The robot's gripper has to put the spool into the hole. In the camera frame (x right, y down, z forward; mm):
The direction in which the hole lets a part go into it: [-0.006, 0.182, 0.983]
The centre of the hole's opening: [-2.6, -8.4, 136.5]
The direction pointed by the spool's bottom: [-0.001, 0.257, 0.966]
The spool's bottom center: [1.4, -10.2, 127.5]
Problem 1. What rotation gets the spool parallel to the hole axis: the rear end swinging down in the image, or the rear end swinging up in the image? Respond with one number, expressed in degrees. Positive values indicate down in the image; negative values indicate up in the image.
4.5

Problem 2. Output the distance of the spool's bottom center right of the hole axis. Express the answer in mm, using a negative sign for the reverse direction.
3.9

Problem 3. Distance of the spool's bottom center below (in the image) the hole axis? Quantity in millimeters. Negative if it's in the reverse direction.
-0.2
